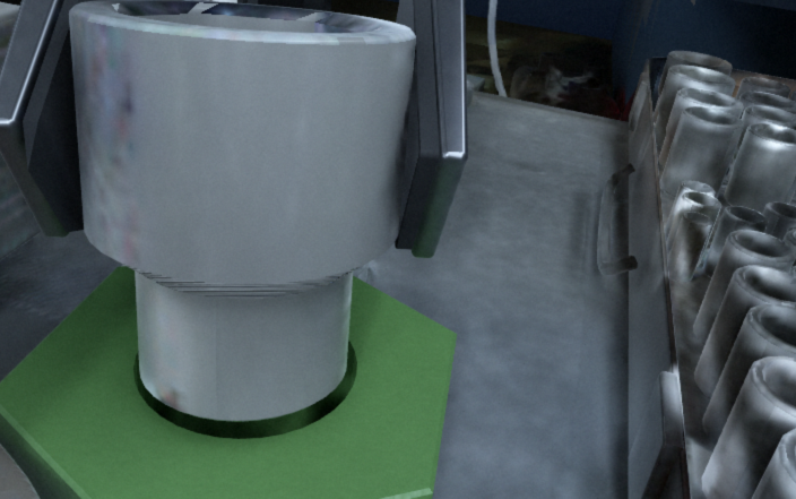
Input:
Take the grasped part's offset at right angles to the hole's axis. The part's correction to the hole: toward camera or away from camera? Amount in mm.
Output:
Away from camera, 4.6 mm.

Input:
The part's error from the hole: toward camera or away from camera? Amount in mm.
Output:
Toward camera, 4.6 mm.

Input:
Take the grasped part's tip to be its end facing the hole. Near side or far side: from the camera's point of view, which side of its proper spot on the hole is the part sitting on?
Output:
Near side

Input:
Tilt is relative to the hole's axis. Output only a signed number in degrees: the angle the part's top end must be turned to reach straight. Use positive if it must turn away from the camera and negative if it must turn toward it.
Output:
-8

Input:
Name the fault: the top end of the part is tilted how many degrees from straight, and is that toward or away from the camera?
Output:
8 degrees away from the camera
